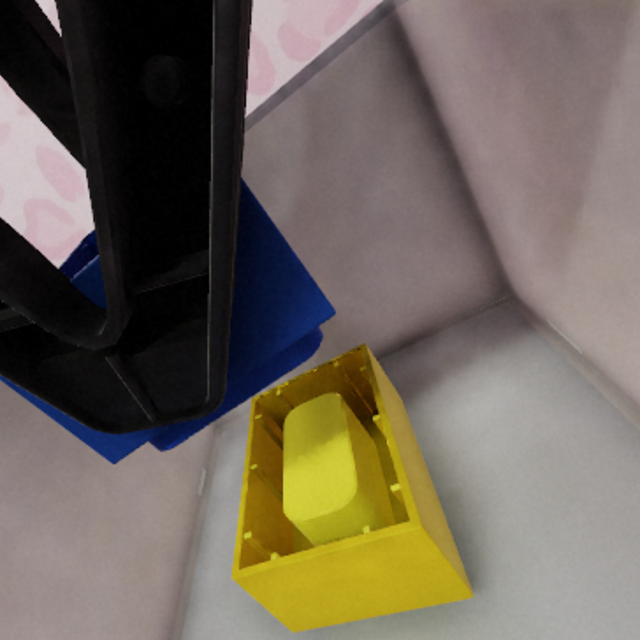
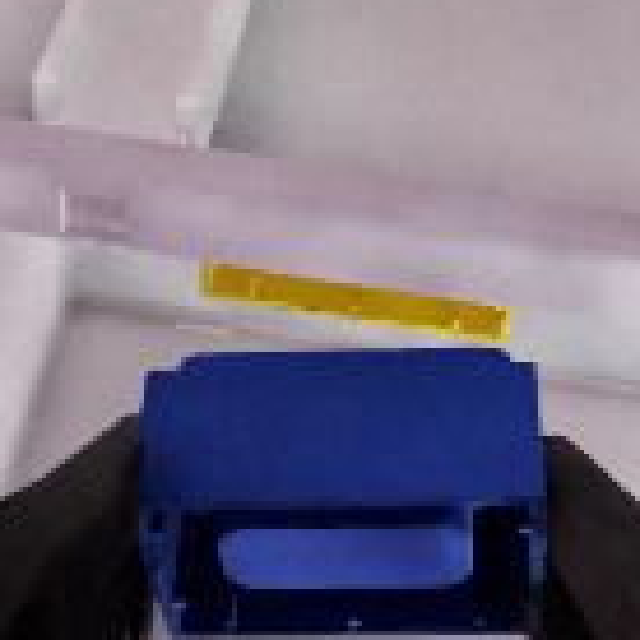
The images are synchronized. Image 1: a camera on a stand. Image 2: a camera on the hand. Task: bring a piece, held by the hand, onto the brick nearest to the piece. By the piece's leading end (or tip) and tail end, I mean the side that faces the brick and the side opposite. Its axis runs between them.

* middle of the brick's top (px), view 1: [309, 441]
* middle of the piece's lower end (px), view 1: [225, 328]
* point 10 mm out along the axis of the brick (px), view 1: [281, 407]
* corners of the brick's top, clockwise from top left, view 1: [250, 397], [366, 341], [424, 527], [229, 580]
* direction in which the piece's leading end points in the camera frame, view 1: [0.62, 0.66, 0.43]
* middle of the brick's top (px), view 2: [363, 252]
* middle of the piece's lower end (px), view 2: [351, 410]
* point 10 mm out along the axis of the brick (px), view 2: [355, 303]
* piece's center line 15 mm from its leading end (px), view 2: [347, 510]
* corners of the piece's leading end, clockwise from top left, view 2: [174, 352], [513, 343], [513, 464], [205, 470]
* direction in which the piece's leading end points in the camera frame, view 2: [0.03, -0.70, 0.71]
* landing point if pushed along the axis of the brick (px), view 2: [375, 246]
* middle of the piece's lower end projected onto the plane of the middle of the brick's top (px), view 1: [317, 443]
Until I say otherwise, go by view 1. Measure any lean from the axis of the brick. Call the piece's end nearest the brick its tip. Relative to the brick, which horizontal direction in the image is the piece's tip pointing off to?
Right
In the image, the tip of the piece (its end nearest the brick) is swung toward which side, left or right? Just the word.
right
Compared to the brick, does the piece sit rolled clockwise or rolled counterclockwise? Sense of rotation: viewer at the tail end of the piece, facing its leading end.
counterclockwise
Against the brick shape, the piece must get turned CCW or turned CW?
CW
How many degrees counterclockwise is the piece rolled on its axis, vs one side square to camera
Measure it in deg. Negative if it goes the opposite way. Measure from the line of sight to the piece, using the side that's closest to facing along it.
-14
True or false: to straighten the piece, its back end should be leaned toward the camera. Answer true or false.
false
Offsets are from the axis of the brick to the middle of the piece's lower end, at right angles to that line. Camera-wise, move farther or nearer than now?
Farther
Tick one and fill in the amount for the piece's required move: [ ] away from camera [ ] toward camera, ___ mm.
Away from camera, 2 mm
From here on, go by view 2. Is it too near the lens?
Yes
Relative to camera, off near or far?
Near
